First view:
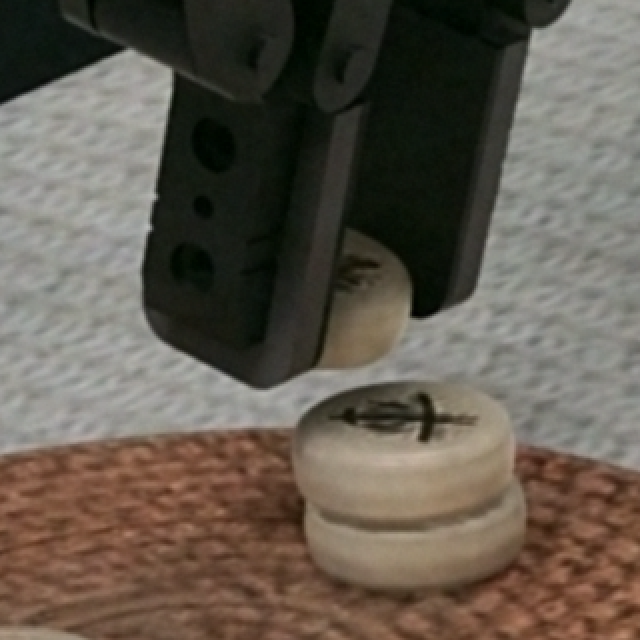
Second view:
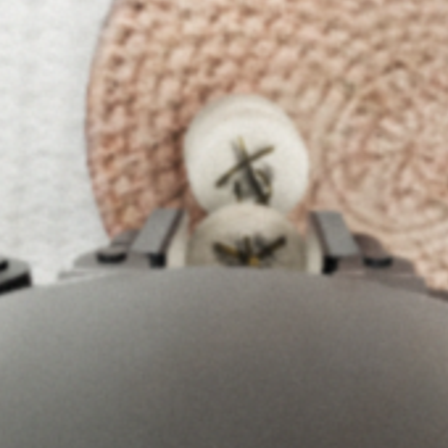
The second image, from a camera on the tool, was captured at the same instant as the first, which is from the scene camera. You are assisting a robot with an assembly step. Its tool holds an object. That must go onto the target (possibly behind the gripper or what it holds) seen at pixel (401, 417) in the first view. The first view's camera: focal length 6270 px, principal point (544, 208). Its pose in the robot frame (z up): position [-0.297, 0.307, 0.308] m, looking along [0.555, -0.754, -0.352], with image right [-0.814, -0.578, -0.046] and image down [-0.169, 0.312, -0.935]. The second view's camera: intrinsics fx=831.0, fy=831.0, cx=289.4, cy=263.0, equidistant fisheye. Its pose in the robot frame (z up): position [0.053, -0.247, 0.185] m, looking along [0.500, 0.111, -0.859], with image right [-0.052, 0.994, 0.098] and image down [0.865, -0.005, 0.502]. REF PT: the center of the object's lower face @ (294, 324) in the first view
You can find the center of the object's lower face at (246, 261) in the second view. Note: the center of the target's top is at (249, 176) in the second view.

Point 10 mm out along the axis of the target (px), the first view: (396, 338)
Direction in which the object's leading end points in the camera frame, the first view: [-0.19, 0.89, 0.42]
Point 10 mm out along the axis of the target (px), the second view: (252, 197)
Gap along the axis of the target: 8 mm
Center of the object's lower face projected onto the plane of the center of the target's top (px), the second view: (244, 242)
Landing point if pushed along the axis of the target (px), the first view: (298, 390)
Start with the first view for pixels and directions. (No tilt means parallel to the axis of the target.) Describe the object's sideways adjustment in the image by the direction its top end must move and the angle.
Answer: Left, 13°
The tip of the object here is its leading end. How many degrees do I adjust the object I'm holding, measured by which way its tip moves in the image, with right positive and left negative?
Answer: 13°
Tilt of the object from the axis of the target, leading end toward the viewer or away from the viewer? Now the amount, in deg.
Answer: Away, 5 degrees
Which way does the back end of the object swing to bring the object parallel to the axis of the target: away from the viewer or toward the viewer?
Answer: Away
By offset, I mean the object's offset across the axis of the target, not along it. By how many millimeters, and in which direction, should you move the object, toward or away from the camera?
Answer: 10 mm toward the camera
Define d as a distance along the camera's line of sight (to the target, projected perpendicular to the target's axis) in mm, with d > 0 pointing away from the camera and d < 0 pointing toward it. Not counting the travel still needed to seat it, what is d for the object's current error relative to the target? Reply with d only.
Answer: 10
